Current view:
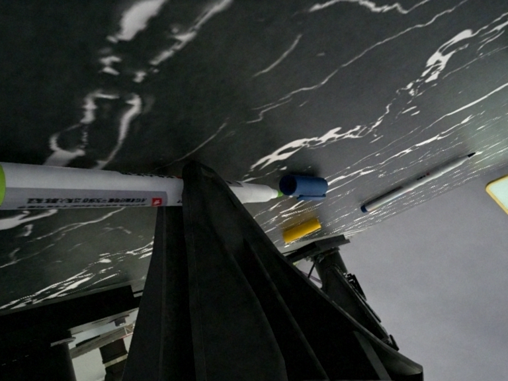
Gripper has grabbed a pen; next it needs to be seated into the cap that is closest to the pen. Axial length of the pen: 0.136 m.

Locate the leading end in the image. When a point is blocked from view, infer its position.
x=282, y=193

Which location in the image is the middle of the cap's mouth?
x=287, y=185

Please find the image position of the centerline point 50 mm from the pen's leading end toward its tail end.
x=221, y=192

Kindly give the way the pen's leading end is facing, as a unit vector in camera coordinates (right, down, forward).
[0.55, 0.02, 0.83]

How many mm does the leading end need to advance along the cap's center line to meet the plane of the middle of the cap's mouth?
2.2 mm

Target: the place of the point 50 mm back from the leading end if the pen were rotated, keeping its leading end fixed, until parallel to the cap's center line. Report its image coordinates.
x=221, y=192

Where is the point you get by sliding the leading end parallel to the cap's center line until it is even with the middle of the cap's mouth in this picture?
x=284, y=193

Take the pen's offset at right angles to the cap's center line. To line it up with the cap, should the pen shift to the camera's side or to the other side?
the camera's side

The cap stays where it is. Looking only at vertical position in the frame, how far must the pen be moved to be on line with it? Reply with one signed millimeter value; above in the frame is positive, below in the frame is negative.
+4.6 mm

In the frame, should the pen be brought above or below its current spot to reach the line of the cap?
Above
